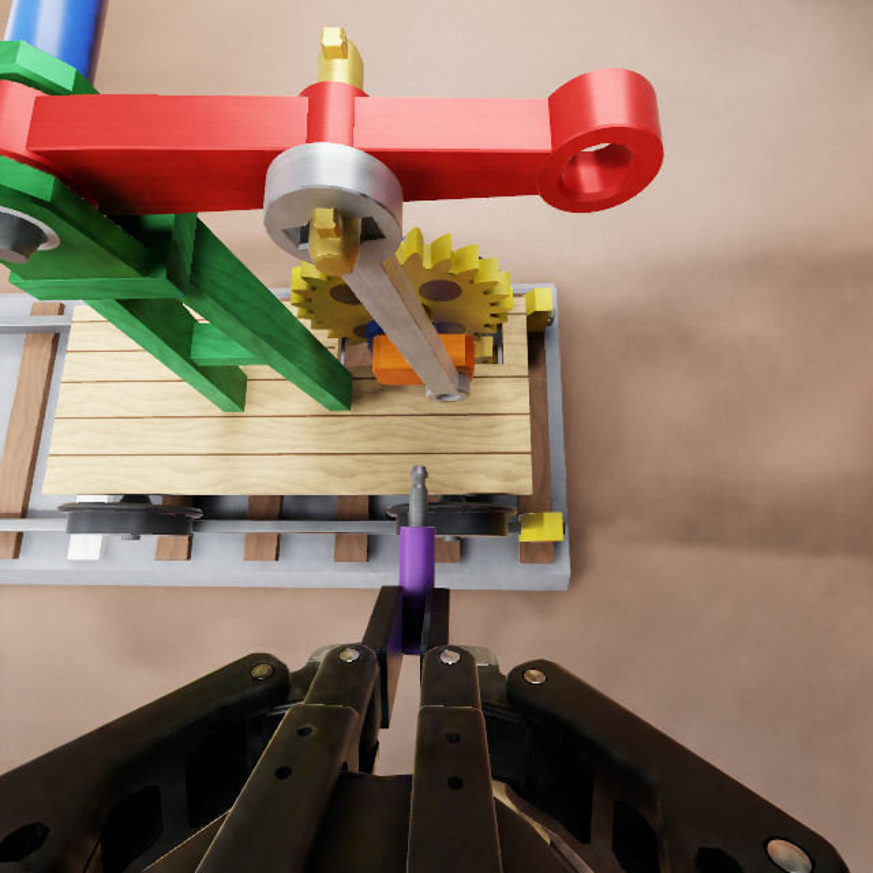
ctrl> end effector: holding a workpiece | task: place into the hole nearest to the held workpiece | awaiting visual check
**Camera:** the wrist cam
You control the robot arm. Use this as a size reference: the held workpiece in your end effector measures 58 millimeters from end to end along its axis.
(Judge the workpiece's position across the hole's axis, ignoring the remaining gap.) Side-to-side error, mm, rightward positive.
-9.4 mm
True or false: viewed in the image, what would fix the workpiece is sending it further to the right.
True
